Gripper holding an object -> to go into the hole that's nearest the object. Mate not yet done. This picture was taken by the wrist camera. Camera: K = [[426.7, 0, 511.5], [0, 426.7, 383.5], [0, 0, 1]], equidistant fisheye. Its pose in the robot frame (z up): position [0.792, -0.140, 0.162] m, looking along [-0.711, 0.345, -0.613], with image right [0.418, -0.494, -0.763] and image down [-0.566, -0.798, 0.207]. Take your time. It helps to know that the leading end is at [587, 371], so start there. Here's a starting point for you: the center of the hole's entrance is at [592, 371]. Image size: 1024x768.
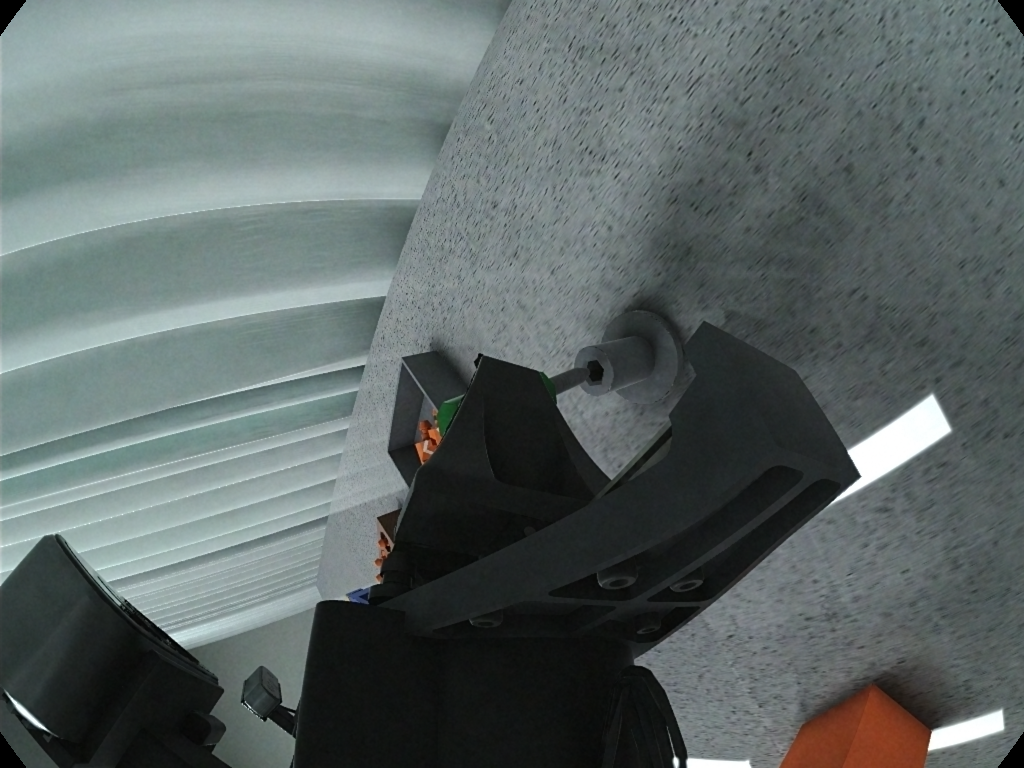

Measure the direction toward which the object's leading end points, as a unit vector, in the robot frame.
[-0.06, 0.11, -0.99]

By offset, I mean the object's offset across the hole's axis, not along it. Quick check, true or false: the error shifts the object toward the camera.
True

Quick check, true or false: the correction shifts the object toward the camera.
False

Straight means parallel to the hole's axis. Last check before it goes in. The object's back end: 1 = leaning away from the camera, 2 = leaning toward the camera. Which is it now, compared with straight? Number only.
2

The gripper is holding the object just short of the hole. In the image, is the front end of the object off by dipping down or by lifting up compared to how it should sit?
up

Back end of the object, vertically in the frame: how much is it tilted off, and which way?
4.3°, down

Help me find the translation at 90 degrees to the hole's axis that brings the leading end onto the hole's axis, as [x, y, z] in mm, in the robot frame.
[-2.0, 0.3, 0.0]
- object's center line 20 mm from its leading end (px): [558, 384]
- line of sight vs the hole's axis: 41.3 degrees
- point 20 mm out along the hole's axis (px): [560, 380]
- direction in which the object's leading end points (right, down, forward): [0.68, -0.26, 0.69]
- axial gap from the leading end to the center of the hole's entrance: 5.5 mm
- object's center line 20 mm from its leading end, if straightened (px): [553, 381]
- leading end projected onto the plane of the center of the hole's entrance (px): [595, 369]
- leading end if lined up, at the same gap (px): [584, 373]
